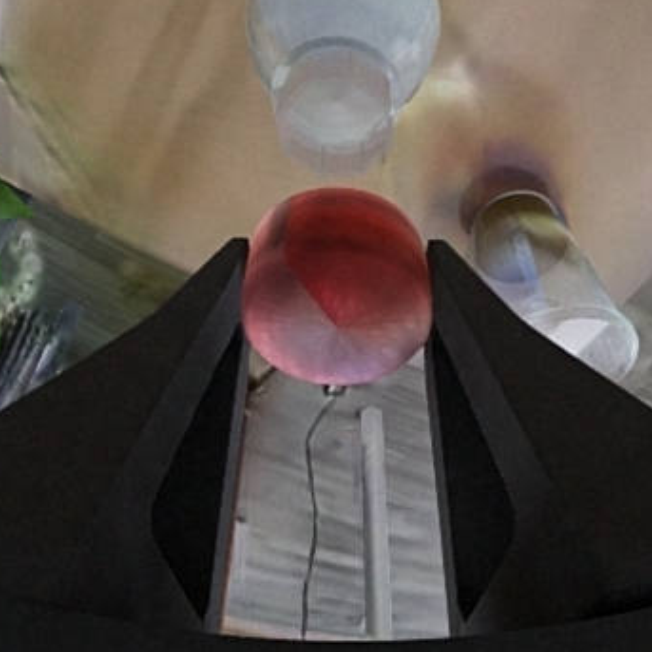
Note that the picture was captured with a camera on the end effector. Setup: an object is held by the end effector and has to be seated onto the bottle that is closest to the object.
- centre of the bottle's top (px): [334, 130]
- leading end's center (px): [337, 261]
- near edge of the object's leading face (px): [341, 186]
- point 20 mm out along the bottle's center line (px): [331, 183]
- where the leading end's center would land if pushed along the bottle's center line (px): [341, 156]
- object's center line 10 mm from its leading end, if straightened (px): [336, 300]
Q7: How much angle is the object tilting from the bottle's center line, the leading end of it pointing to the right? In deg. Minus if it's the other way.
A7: -1.0
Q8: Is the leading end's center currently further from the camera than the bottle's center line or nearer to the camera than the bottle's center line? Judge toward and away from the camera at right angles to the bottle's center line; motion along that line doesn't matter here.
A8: further
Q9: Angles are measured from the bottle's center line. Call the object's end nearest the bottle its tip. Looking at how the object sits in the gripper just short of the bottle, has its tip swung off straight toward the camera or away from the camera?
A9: Its tip has swung 3.5° away from the camera.
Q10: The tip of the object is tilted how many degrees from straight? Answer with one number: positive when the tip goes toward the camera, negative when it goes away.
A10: -3.5°
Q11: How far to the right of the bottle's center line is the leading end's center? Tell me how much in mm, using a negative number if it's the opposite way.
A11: 2
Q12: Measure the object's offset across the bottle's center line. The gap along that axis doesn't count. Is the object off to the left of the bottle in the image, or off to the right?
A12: It's off to the right.
